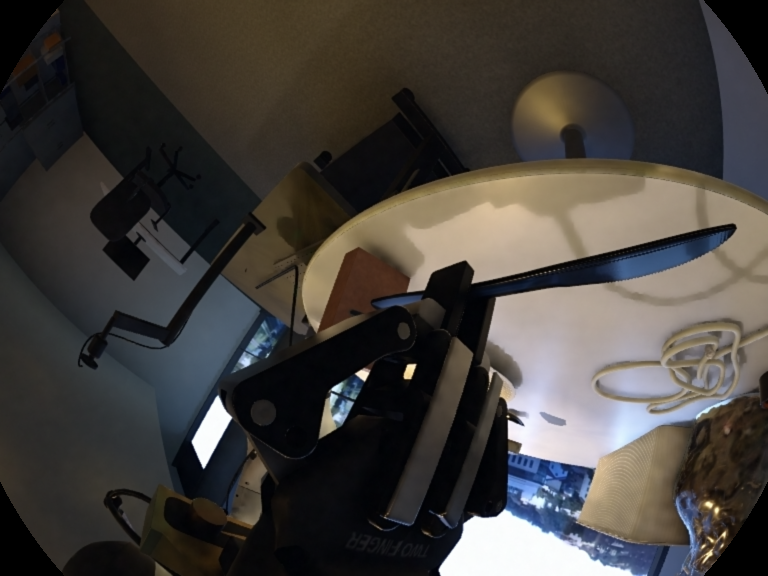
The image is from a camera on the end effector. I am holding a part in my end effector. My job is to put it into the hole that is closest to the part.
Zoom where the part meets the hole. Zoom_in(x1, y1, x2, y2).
zoom_in(320, 260, 430, 370)
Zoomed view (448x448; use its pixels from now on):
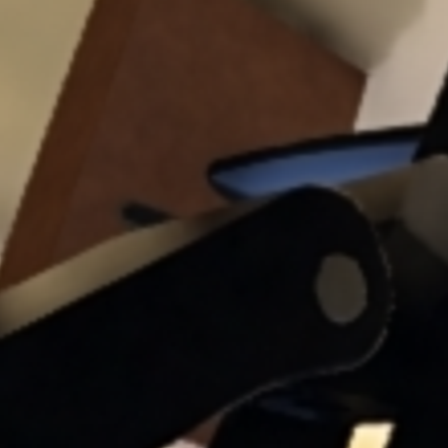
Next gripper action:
Shift the part 5 mm toward the bottom of the picture and 3 mm to the far side. Then guide it straight in.
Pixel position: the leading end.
[231, 195]
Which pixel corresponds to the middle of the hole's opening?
[176, 237]
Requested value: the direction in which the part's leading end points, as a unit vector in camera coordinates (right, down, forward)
[-0.59, 0.15, 0.79]
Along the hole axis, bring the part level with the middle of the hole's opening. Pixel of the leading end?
[158, 208]
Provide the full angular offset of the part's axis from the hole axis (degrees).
0.5
